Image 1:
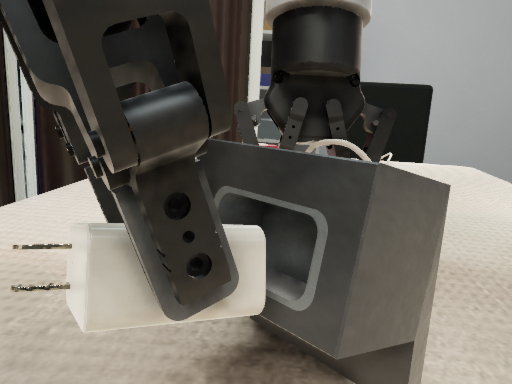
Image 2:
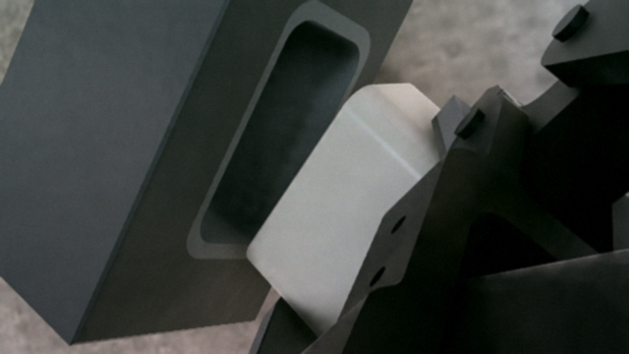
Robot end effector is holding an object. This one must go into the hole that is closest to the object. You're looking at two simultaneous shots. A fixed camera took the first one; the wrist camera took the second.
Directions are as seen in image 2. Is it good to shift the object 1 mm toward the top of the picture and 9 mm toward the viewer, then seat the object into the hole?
No. Swing the object's back end 13° toward the top of the picture and 9° toward the viewer, pivoting on its leading end. Roll it 12° clockwise, as seen from its back end. Then make that move, and slide it straight in.

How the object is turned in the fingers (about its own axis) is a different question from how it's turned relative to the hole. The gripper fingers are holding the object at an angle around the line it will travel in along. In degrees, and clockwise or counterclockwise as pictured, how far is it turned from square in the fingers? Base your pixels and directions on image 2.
11 degrees, counterclockwise
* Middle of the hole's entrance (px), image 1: (257, 241)
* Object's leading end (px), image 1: (231, 263)
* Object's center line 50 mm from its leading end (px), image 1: (77, 269)
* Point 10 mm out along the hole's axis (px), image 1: (236, 240)
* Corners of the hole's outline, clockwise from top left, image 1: (222, 190), (321, 217), (301, 306), (207, 259)
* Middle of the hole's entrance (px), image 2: (283, 141)
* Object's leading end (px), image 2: (327, 171)
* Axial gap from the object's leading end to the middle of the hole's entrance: 8 mm
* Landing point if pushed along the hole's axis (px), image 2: (301, 155)
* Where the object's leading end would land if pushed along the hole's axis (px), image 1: (248, 264)

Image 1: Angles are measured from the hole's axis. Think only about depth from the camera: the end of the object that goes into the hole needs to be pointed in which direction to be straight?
Away from the camera

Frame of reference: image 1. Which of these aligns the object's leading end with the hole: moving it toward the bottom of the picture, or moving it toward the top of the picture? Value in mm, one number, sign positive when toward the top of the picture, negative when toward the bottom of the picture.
8

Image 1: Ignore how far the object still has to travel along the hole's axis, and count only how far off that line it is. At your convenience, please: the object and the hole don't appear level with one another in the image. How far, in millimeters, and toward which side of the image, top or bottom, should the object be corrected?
Toward the top, 8 mm
